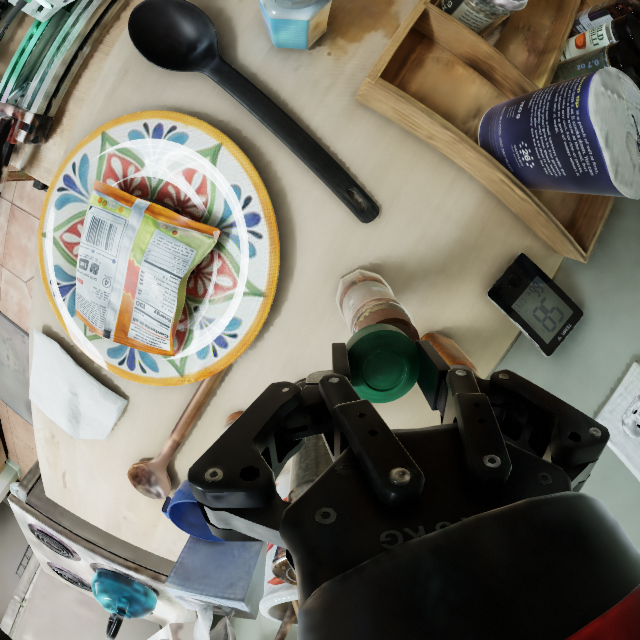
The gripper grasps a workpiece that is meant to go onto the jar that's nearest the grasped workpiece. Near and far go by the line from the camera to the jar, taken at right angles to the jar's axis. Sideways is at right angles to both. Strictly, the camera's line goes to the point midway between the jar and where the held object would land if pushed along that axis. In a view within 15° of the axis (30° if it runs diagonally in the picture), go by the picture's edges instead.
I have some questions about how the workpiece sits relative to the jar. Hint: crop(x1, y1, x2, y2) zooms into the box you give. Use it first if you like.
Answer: crop(310, 280, 460, 430)
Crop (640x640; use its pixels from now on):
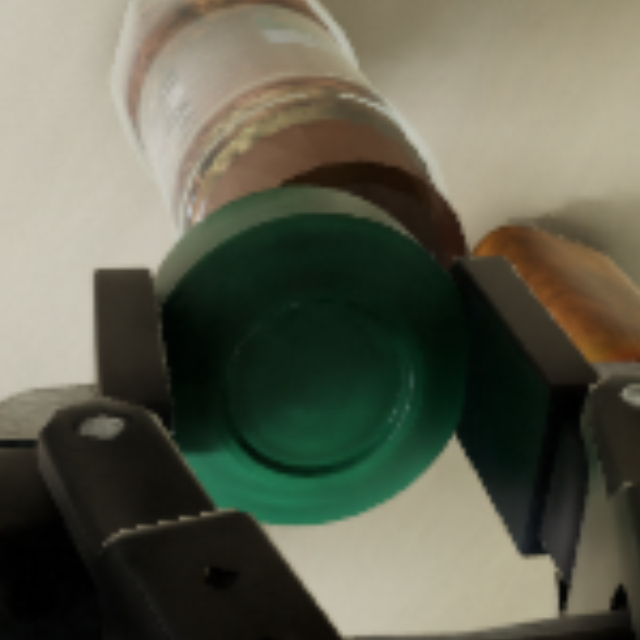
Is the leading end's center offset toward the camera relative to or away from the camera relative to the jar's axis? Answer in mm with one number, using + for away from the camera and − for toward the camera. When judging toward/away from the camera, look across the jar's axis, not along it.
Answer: 0.2
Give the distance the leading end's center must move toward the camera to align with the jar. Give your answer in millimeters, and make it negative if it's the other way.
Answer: 0.2
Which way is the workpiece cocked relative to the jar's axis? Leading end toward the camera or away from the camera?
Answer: away
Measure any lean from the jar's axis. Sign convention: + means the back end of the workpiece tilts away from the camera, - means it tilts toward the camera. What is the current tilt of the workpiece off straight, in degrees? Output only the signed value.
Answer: -8.2
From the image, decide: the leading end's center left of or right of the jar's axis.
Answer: left
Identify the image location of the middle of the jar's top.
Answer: (345, 286)
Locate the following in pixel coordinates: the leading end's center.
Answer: (291, 332)
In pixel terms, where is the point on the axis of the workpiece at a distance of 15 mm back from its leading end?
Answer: (311, 376)
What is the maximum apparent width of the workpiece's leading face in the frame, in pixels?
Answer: 304 px
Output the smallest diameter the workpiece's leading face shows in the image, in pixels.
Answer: 278 px
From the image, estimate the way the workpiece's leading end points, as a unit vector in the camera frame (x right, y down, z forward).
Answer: [0.01, -0.24, 0.97]
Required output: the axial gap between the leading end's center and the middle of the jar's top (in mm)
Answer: 4.0 mm
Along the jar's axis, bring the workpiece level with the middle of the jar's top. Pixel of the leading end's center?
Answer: (285, 318)
